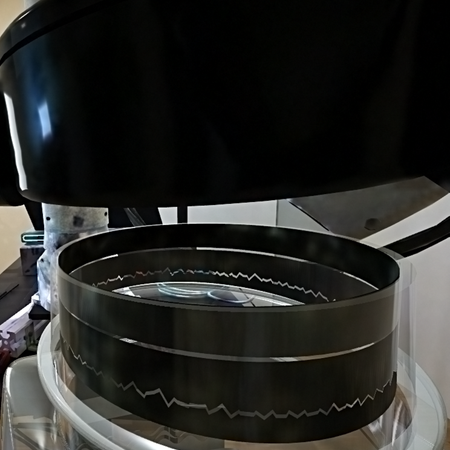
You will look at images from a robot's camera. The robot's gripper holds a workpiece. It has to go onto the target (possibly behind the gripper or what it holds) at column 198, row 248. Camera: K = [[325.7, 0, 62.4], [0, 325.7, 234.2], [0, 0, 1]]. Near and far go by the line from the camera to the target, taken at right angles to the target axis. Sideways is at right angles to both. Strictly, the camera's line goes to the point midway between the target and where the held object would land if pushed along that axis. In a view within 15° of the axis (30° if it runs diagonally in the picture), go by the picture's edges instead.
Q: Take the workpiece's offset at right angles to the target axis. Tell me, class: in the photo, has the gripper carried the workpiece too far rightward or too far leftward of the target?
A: It has carried it too far leftward.
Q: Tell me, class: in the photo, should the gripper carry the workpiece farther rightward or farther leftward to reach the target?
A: It should carry it farther rightward.
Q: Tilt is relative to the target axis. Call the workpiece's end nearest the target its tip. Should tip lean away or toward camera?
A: toward
